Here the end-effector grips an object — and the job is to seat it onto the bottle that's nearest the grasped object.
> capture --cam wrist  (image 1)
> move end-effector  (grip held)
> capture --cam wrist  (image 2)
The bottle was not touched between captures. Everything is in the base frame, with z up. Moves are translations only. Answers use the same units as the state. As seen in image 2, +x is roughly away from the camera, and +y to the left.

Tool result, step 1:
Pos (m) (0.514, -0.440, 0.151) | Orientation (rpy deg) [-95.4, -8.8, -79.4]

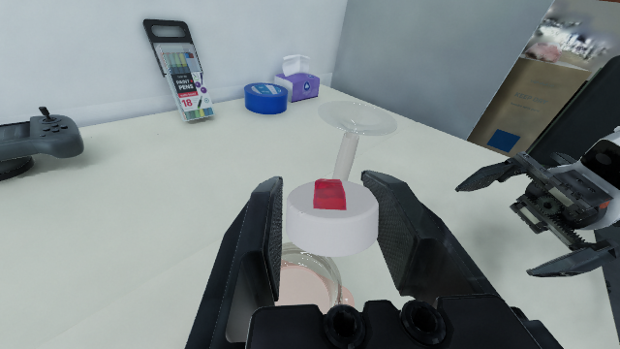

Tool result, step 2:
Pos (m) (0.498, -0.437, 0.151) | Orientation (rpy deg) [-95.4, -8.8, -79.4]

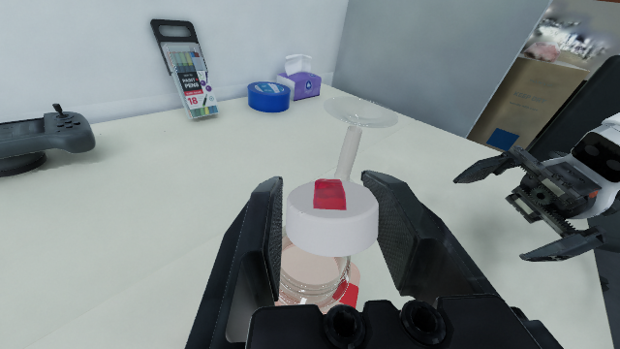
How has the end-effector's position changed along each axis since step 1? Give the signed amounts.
(-0.016, 0.003, 0.000)
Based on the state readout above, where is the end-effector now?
(0.498, -0.437, 0.151)
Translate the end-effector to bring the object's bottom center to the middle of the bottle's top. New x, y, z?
(0.492, -0.431, 0.141)
